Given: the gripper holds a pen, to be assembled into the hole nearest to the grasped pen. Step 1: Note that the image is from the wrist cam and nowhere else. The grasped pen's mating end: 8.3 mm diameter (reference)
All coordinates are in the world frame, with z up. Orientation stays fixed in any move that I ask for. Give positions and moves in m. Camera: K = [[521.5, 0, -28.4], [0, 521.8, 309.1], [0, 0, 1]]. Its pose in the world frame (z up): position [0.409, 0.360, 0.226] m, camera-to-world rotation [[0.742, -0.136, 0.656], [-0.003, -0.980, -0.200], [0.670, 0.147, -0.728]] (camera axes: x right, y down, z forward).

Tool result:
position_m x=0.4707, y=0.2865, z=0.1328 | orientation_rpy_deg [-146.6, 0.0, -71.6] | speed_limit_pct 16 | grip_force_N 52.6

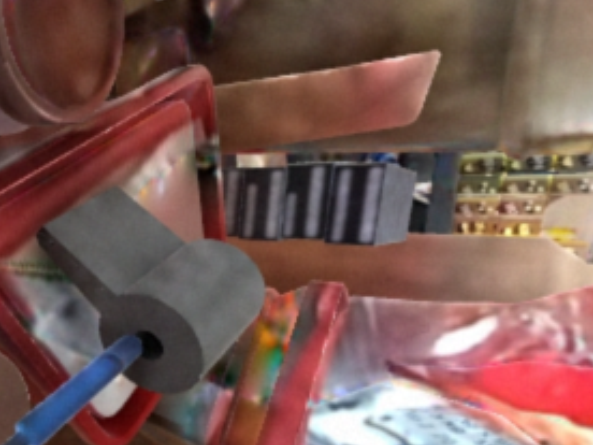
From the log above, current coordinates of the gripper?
x=0.4707, y=0.2865, z=0.1328
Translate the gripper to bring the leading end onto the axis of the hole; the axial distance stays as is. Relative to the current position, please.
x=0.0001, y=-0.0005, z=0.0040
